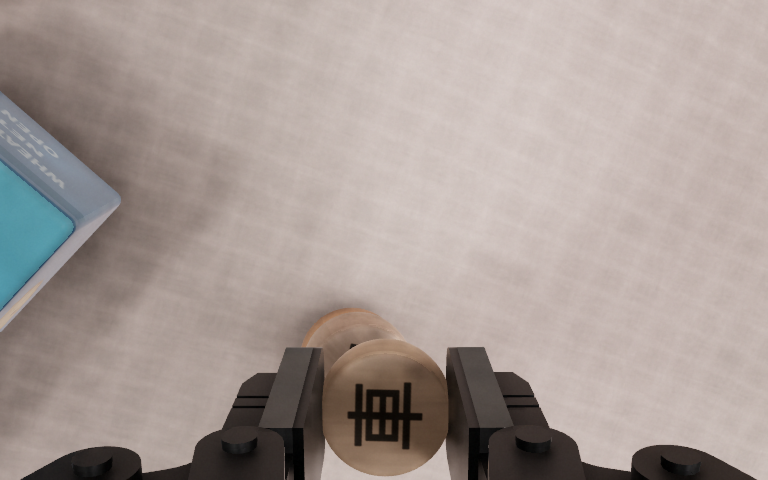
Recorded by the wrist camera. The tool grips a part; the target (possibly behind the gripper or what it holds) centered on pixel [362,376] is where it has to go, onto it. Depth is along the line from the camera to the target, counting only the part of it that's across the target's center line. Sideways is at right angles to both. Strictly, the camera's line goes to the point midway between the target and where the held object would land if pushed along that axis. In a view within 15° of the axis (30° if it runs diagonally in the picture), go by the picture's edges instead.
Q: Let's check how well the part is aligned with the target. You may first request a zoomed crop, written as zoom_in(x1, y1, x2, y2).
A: zoom_in(260, 200, 540, 480)
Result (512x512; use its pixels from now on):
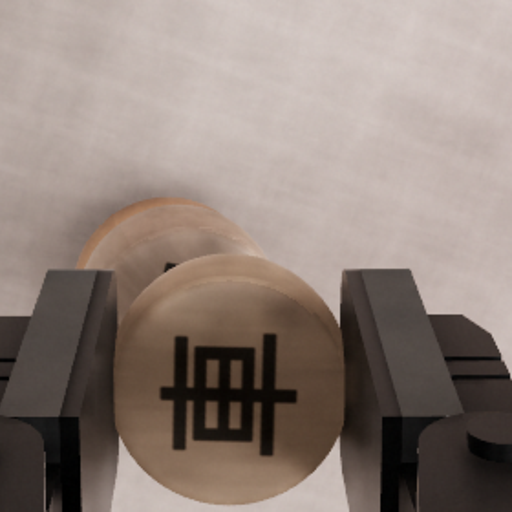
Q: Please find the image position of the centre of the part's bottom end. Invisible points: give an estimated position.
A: (229, 361)
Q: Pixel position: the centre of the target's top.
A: (186, 322)
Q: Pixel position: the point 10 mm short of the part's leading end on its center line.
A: (229, 392)
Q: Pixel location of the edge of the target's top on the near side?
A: (142, 240)
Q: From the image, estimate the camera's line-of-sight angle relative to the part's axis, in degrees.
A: 18
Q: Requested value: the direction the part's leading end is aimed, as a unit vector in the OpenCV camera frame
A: [0.00, -0.14, 0.99]
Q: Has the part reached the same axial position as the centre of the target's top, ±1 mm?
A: No
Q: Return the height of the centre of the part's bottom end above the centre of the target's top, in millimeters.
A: 22
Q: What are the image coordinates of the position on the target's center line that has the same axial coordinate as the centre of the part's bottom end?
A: (226, 399)
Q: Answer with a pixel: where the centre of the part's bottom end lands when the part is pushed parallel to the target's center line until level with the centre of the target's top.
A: (189, 288)
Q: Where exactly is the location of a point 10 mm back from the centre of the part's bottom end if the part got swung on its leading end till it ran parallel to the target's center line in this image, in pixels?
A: (250, 399)
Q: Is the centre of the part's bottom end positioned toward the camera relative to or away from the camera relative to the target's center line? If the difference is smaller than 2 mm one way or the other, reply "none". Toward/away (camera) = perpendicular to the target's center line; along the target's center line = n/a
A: Toward
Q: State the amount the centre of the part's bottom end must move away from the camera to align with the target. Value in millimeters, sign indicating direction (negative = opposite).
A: 4
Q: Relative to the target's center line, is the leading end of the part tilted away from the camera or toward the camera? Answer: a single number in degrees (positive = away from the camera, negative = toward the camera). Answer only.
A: 10
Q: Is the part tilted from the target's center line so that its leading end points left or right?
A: Right
